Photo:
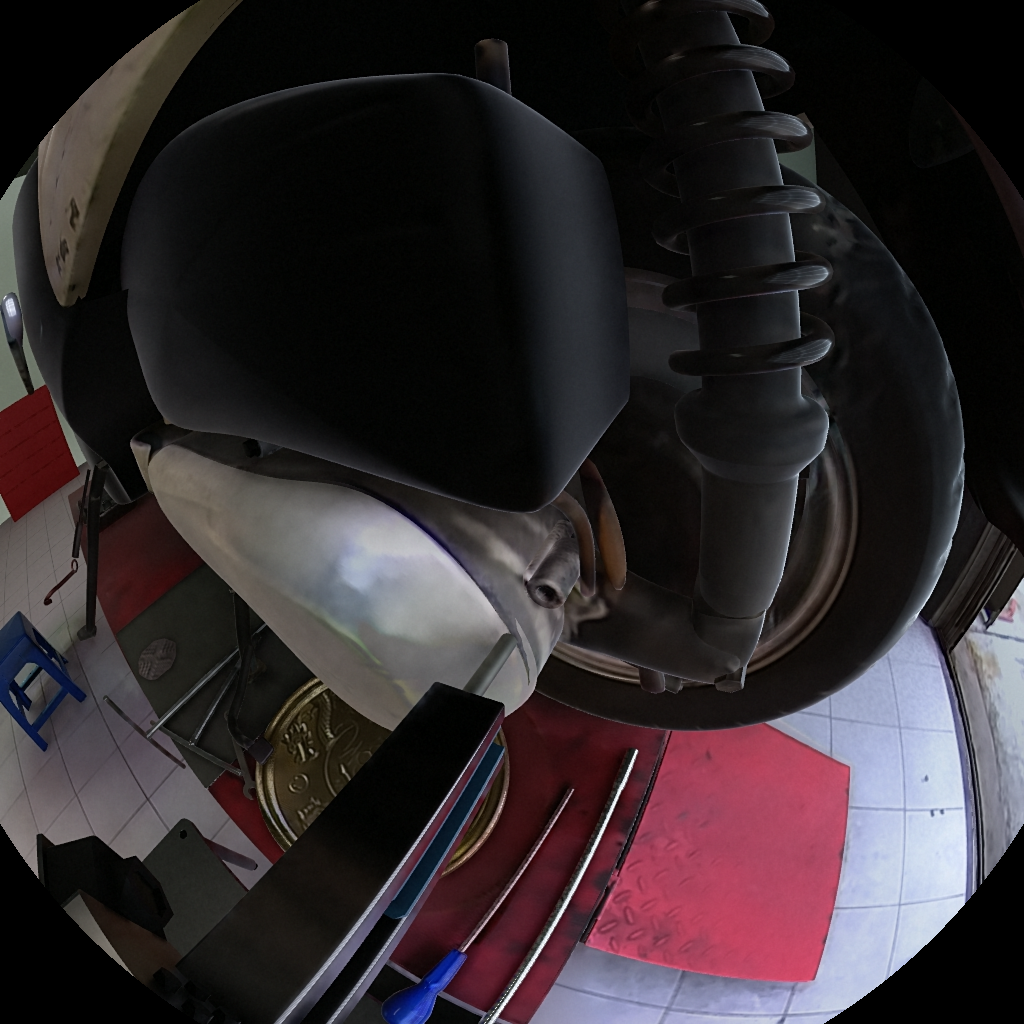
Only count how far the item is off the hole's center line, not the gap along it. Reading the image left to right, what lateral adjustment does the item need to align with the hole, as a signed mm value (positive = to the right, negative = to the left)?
+1.6 mm

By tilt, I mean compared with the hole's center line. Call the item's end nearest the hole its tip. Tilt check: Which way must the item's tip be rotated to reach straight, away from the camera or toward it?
The tip must be rotated 11° toward the camera.

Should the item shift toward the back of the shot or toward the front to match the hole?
Toward the front

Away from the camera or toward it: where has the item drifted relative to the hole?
Away from it

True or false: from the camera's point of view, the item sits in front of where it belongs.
False
